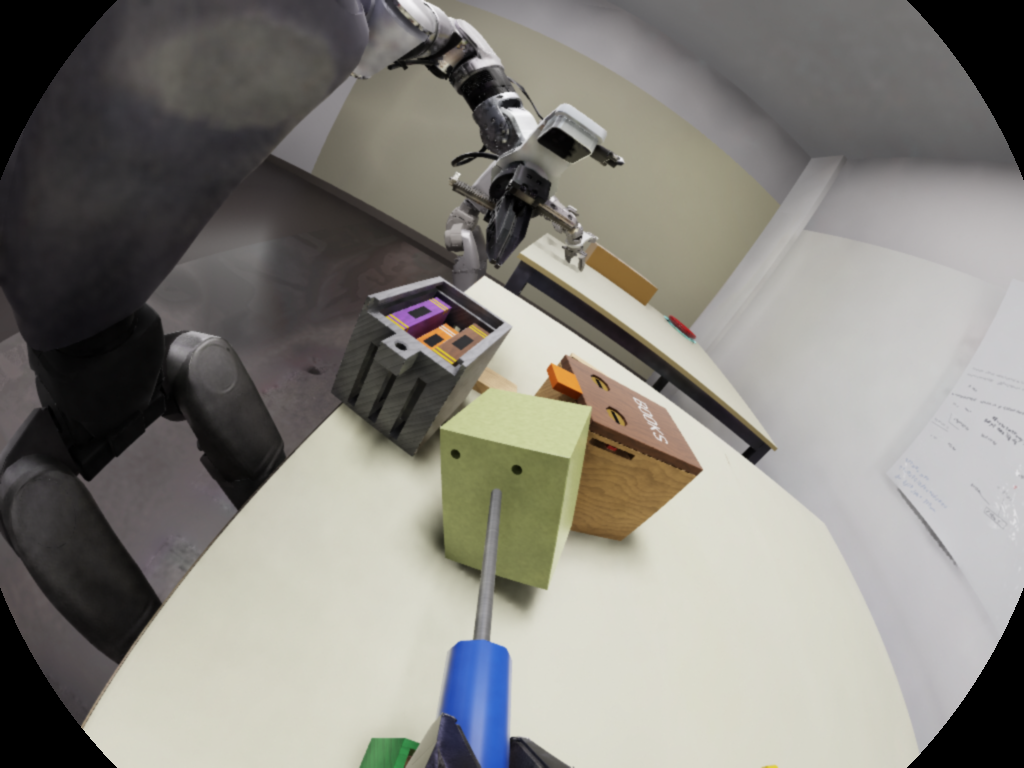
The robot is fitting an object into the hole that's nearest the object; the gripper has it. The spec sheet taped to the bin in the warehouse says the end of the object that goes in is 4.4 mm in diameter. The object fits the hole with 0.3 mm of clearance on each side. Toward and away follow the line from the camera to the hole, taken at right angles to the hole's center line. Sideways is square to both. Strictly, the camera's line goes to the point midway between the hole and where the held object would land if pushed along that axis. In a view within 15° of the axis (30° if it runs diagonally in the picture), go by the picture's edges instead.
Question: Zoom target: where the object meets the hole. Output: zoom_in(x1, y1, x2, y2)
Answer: zoom_in(440, 430, 540, 530)
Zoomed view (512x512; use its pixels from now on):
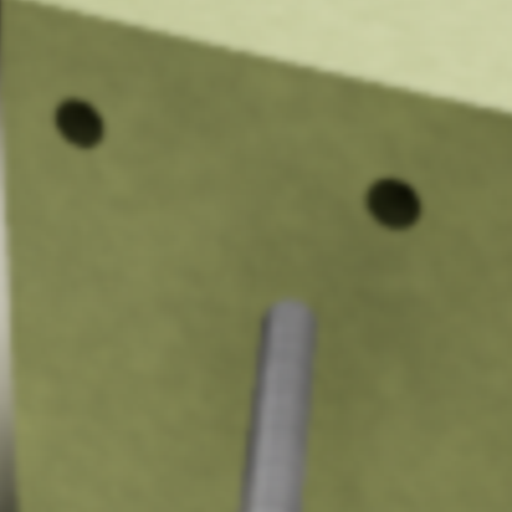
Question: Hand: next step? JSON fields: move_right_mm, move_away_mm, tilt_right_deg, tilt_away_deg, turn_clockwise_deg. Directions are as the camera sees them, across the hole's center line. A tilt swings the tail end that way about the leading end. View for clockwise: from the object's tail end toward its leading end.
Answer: {"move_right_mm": 1.9, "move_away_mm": -3.0, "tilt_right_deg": -16, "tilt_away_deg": 10, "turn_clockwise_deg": 0}
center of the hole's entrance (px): [393, 203]
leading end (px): [290, 311]
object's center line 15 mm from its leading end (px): [279, 422]
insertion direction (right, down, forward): [0.34, -0.30, 0.89]
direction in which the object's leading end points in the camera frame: [0.02, -0.30, 0.95]
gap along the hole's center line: 15.9 mm
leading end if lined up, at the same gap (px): [327, 301]
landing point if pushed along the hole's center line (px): [359, 214]
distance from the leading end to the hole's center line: 3.6 mm
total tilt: 19 deg
